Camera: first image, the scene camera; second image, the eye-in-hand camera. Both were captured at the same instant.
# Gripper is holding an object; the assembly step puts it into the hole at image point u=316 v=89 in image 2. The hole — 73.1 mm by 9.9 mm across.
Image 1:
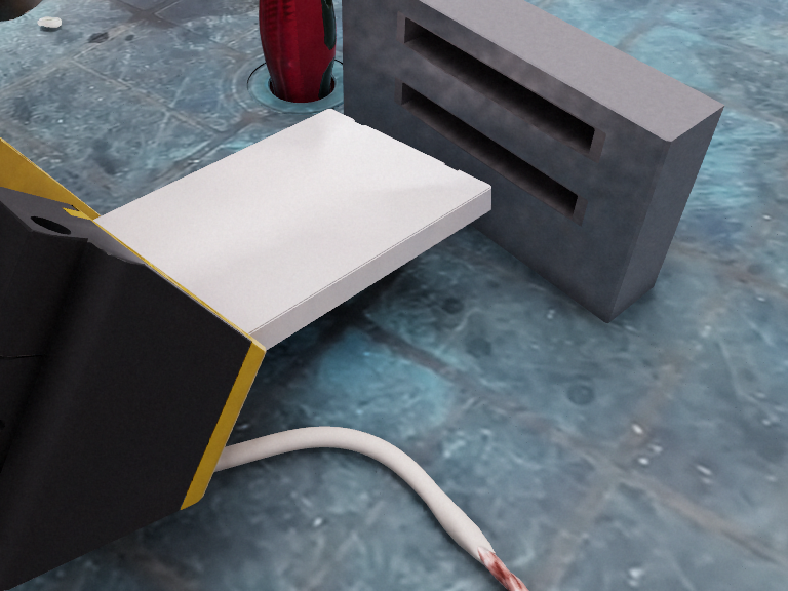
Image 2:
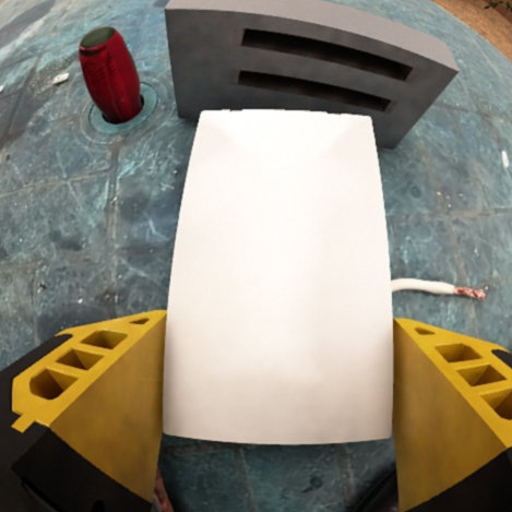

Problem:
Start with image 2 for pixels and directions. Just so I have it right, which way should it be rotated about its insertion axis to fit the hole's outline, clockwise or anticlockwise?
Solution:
Clockwise

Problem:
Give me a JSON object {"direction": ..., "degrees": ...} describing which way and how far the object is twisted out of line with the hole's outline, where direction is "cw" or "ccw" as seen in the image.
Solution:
{"direction": "ccw", "degrees": 9.7}

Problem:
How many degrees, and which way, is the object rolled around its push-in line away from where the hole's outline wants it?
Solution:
9.7° counterclockwise.

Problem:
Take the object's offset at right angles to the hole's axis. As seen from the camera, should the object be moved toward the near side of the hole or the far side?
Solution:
far

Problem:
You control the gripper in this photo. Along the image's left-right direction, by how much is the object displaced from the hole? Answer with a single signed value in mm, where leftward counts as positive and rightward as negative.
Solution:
+13 mm
